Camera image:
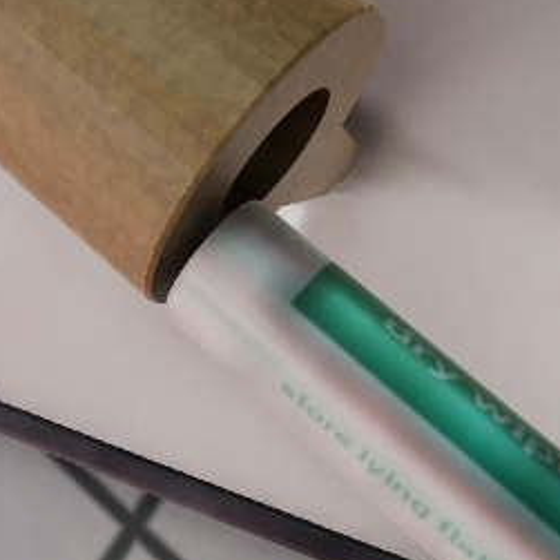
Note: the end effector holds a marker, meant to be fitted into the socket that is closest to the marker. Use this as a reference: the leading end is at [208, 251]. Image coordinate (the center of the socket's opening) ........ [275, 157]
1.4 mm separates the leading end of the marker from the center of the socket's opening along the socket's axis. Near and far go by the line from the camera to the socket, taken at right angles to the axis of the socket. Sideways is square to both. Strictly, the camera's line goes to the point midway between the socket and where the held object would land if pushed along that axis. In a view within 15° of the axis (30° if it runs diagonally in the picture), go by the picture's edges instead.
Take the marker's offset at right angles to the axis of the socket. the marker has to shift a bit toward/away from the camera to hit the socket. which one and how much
away, 3.3 mm
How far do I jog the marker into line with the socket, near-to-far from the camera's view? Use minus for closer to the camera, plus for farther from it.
+3.3 mm
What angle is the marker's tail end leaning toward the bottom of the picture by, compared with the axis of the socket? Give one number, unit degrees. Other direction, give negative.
0
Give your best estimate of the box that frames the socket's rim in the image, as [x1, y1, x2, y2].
[217, 87, 329, 227]
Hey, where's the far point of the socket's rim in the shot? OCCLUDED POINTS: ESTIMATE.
[287, 171]
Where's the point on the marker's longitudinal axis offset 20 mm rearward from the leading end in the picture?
[357, 380]
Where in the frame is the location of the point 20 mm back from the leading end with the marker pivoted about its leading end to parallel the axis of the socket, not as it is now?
[357, 380]
